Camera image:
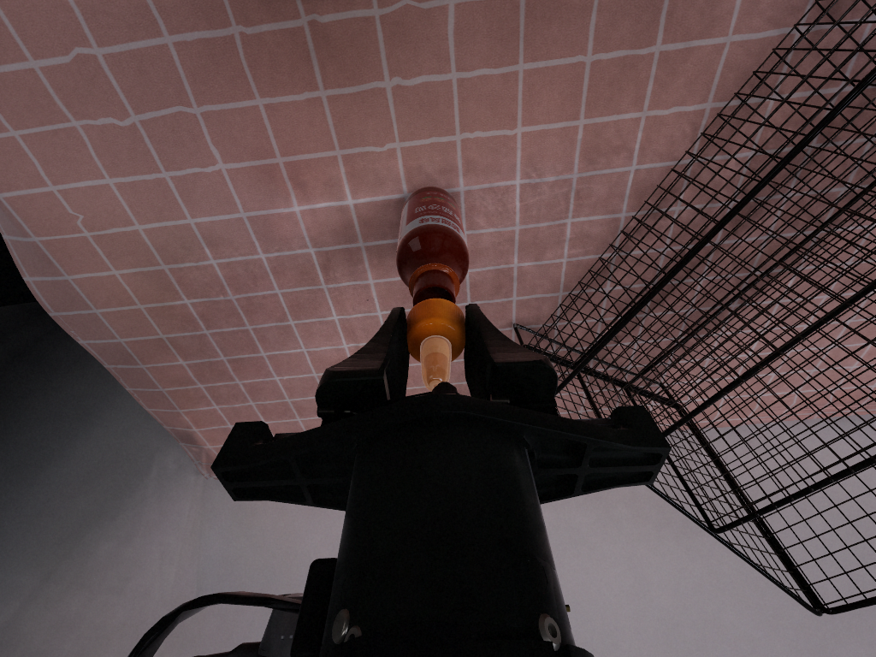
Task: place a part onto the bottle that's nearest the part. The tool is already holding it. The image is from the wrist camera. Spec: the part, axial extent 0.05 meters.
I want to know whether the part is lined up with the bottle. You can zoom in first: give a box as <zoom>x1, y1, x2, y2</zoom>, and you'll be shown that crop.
<zoom>360, 260, 510, 410</zoom>
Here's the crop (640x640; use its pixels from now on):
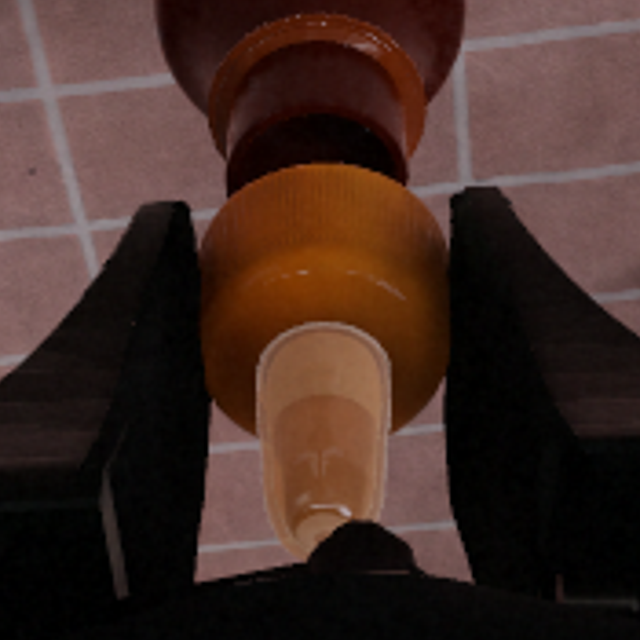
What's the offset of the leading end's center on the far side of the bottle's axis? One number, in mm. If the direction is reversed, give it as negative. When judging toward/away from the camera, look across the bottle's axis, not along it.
2.8
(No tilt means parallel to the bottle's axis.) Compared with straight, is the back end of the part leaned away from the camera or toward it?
Toward the camera
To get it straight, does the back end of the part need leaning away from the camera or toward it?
Away from the camera
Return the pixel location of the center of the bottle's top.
(316, 183)
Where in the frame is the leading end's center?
(323, 270)
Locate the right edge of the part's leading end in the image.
(449, 265)
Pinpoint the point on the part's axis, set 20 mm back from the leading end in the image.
(327, 366)
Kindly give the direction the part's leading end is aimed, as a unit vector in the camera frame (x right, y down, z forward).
[-0.03, -0.57, 0.82]
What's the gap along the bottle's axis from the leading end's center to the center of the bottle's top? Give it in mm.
15.9 mm
